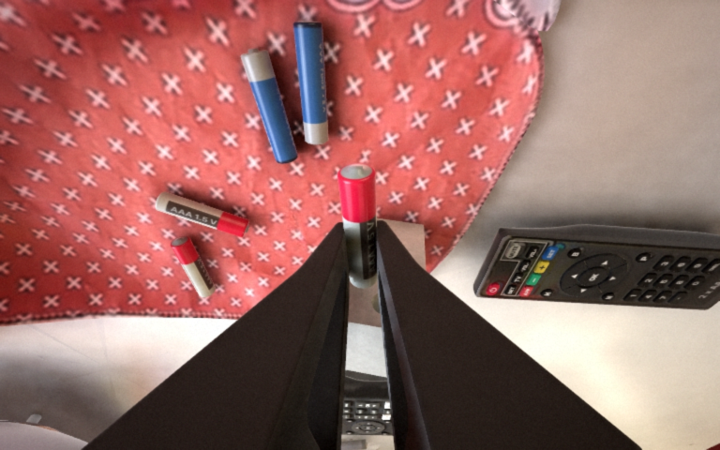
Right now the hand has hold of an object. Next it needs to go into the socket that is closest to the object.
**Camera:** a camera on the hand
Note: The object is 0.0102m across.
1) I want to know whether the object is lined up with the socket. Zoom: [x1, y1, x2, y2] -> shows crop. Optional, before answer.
[280, 170, 440, 330]
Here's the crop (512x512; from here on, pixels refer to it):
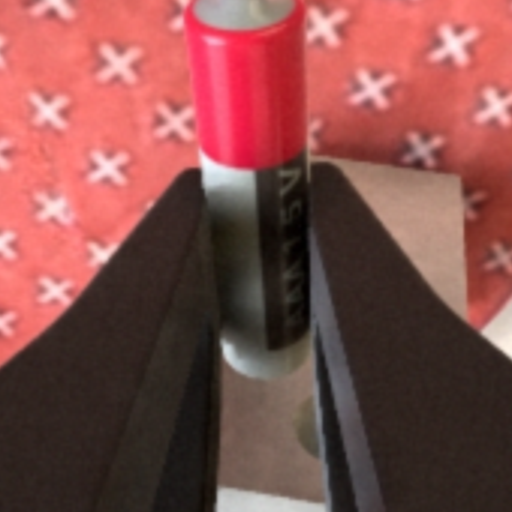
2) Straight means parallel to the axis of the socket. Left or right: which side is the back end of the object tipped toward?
Left
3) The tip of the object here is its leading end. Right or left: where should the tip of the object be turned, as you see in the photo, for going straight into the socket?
left
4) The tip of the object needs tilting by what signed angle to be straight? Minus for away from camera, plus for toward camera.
+4°
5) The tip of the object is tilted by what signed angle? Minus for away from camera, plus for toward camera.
-4°
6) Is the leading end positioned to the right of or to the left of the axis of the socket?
Left
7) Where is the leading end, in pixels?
(268, 346)
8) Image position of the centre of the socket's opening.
(340, 426)
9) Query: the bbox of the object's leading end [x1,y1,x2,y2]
[222, 312, 314, 382]
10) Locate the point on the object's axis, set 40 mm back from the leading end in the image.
(246, 38)
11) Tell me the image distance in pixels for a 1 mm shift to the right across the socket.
8.4
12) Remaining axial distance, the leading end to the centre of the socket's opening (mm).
12.1 mm
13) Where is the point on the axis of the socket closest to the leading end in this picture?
(353, 358)
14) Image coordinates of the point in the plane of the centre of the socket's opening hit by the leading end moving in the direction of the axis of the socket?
(260, 415)
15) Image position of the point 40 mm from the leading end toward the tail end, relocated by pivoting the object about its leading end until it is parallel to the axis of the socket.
(304, 29)
